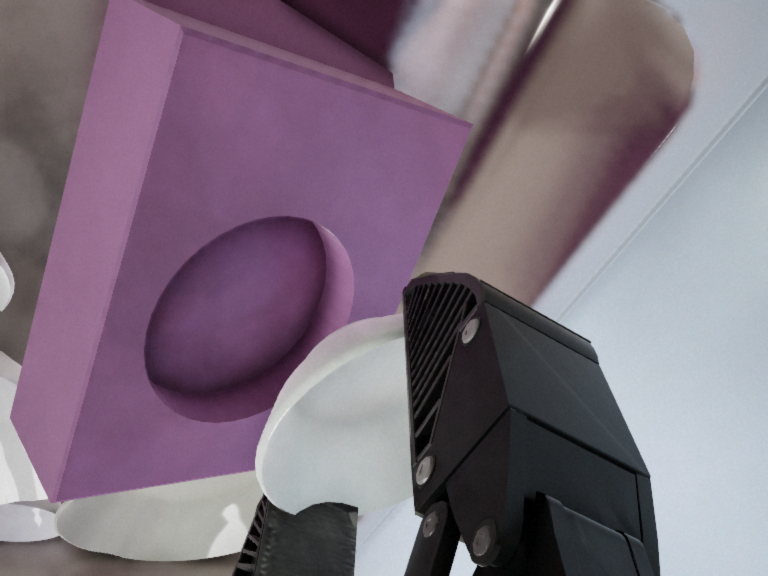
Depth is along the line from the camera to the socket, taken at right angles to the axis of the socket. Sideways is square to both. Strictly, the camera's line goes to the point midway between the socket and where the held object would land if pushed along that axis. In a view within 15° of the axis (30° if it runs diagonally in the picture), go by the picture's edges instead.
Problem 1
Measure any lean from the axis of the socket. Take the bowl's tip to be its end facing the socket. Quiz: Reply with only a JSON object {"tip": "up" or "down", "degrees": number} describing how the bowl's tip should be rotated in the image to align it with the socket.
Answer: {"tip": "down", "degrees": 15}

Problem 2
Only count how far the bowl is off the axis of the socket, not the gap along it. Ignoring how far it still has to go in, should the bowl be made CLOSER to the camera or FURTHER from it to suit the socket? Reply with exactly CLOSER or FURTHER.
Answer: CLOSER

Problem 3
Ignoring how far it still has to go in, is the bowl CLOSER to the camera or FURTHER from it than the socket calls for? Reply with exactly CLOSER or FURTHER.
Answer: FURTHER

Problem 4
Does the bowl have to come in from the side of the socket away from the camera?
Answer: Yes
